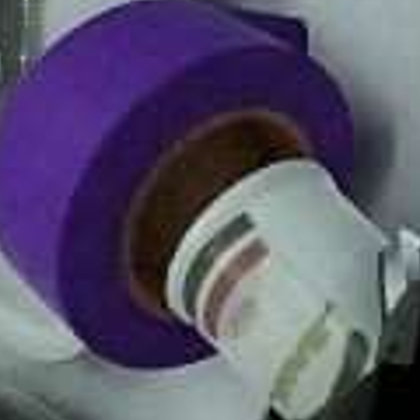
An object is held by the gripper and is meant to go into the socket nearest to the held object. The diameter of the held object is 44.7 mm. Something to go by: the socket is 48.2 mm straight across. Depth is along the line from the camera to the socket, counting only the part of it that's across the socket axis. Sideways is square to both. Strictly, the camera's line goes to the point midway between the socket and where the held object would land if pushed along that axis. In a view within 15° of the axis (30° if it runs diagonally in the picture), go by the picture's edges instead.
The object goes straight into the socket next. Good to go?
Not yet. Tilt the object's back end 8° up in the image and 11° closer to the camera, pivoting on its leading end. Then push it straight in.
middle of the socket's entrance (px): x=226, y=218
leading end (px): x=249, y=239
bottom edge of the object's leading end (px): x=178, y=313
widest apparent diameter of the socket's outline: 217 px
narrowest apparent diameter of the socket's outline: 144 px
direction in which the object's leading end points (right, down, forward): [-0.67, -0.62, 0.41]
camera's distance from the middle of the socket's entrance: 19.5 cm
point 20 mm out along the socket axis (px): x=283, y=261
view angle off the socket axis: 49°
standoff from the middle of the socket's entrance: 8.5 mm
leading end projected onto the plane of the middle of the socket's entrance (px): x=226, y=221
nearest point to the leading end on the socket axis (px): x=249, y=236
